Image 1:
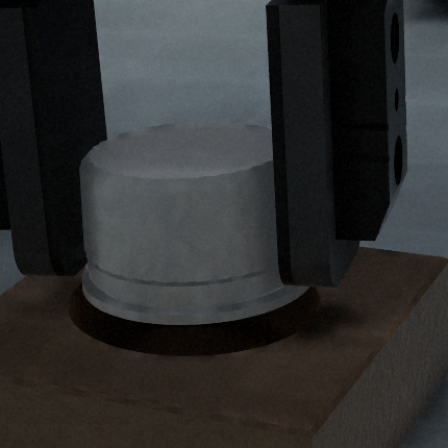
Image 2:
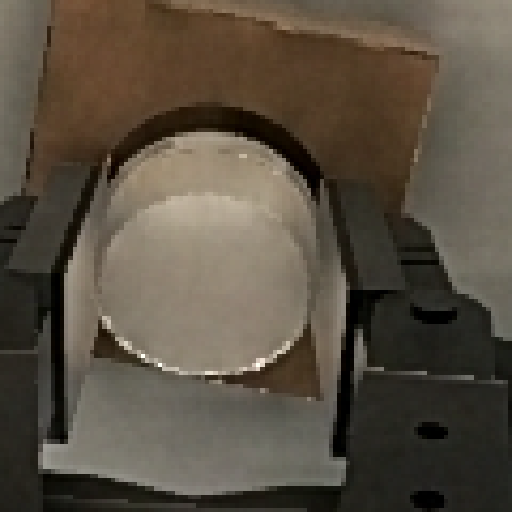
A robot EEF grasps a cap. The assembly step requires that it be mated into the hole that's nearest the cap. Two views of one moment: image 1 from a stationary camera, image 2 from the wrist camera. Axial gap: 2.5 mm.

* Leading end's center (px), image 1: [197, 279]
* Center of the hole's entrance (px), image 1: [193, 301]
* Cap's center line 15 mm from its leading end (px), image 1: [189, 174]
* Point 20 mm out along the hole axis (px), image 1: [188, 161]
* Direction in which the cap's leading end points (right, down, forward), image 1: [0.08, 0.96, 0.28]
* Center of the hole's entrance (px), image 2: [213, 218]
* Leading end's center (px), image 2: [210, 235]
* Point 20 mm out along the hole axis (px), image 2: [202, 274]
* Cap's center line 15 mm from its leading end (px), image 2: [206, 279]
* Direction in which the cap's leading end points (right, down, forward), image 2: [-0.01, -0.15, 0.99]
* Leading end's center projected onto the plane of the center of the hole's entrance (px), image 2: [211, 229]
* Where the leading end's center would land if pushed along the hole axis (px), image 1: [197, 296]
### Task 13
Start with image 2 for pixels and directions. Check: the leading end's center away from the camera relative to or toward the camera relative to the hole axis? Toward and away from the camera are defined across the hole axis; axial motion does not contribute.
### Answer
Away
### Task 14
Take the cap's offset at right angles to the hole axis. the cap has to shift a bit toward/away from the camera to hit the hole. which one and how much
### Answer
toward, 1.6 mm
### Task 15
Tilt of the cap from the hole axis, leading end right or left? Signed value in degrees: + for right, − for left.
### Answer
-2
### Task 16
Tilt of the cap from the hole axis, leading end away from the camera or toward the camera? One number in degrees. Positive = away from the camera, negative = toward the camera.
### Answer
0
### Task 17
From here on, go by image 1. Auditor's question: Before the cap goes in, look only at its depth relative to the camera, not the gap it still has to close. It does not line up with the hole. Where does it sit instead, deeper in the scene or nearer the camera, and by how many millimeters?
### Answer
Deeper in the scene, 1.5 mm
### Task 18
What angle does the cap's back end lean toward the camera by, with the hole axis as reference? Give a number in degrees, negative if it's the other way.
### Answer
-1
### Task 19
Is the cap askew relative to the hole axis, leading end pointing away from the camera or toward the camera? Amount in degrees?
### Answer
Toward, 1 degree
